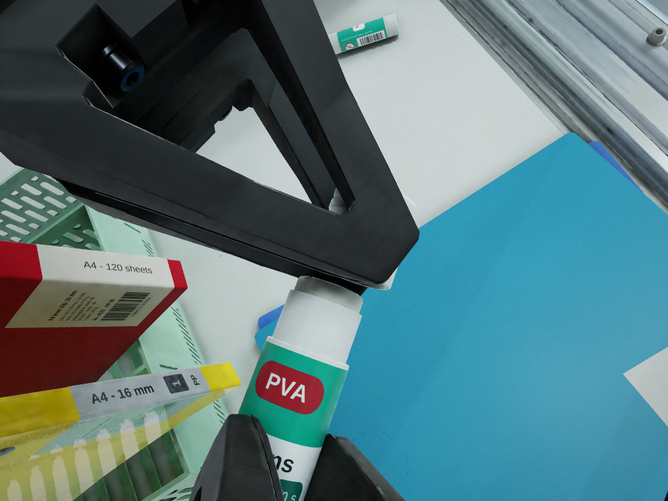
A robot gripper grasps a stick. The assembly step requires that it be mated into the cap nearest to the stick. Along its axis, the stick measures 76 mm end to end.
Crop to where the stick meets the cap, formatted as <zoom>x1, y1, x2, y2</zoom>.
<zoom>250, 170, 580, 500</zoom>
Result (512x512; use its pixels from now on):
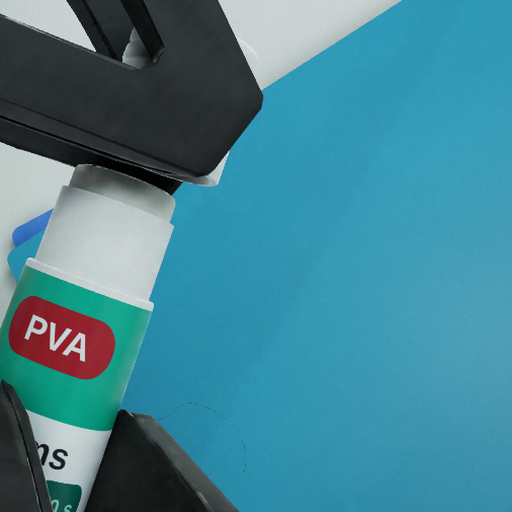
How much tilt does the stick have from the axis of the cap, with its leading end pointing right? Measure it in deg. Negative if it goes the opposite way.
0
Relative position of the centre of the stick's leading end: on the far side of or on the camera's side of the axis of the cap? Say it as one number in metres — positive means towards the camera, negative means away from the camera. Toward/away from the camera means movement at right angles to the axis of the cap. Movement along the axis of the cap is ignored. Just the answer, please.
-0.0005
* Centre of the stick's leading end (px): (127, 181)
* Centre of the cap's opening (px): (153, 162)
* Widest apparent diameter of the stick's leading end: 107 px
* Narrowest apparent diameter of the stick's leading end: 13 px
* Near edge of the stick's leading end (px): (128, 174)
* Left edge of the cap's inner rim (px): (97, 141)
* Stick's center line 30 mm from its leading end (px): (54, 382)
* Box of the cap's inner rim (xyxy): [97, 139, 211, 184]
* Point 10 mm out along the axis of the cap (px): (130, 227)
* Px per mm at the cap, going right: 6.8
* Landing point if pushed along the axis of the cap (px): (136, 156)
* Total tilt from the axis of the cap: 0°
